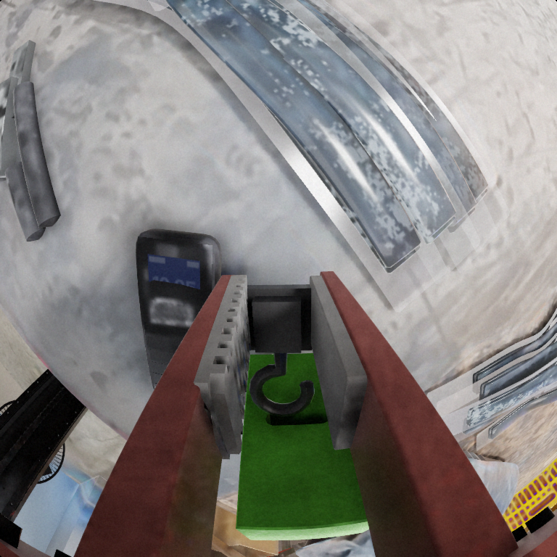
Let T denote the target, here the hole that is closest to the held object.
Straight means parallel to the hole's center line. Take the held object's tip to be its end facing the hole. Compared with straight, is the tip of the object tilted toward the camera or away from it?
The tip is tilted 17° toward the camera.

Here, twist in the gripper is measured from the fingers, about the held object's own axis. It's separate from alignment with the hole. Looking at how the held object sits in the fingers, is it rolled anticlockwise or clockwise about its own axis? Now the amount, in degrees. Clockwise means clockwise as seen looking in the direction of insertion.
6° clockwise

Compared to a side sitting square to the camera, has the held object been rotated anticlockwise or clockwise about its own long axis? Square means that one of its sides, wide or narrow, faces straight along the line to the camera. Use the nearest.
clockwise

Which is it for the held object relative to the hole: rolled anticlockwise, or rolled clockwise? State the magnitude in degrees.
5° clockwise

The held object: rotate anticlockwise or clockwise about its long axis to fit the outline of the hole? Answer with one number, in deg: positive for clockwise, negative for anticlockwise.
-5
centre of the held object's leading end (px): (282, 415)
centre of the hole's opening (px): (297, 417)
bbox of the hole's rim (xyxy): [266, 408, 329, 425]
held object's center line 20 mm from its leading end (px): (280, 364)
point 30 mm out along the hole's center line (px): (300, 356)
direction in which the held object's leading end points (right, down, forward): [0.03, 0.97, 0.23]
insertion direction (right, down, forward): [0.02, 0.87, 0.50]
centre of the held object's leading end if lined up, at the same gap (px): (297, 414)
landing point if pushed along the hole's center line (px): (282, 417)
